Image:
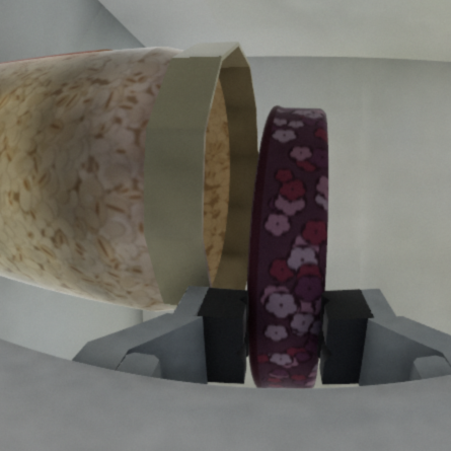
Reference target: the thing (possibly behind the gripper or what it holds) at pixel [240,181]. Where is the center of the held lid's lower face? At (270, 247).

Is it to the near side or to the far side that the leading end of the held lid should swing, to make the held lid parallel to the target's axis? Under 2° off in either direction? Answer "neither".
neither

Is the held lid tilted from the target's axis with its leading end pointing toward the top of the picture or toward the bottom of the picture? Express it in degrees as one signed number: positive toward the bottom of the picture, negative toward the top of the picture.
0

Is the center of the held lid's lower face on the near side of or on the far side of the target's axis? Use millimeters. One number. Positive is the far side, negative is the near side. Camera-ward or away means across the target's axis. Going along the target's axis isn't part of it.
11

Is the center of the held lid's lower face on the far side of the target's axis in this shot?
yes
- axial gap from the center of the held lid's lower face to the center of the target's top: 10 mm
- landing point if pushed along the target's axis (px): (243, 246)
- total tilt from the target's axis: 0°
